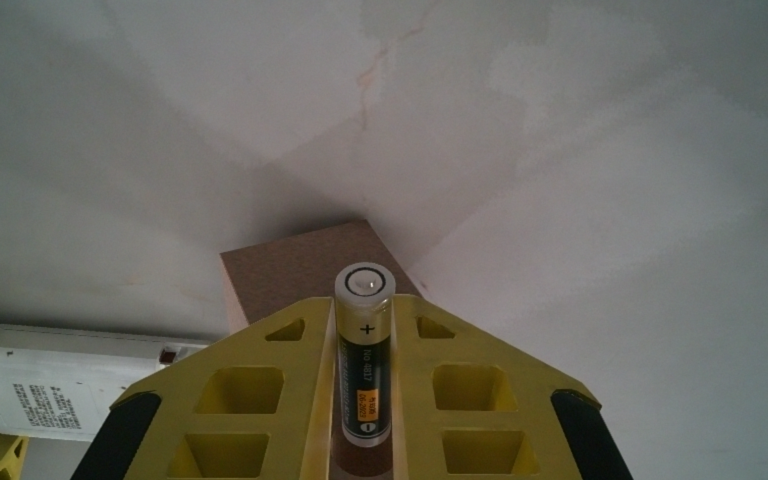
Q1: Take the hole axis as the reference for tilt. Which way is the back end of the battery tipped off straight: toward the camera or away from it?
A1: The back end is tipped toward the camera.
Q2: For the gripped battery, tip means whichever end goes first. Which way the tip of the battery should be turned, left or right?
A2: It should be turned to the left.
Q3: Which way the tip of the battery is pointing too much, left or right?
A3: It points too much to the right.
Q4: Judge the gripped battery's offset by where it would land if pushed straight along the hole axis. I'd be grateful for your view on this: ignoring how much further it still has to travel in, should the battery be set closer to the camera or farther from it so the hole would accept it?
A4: farther
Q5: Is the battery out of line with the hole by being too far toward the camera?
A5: Yes
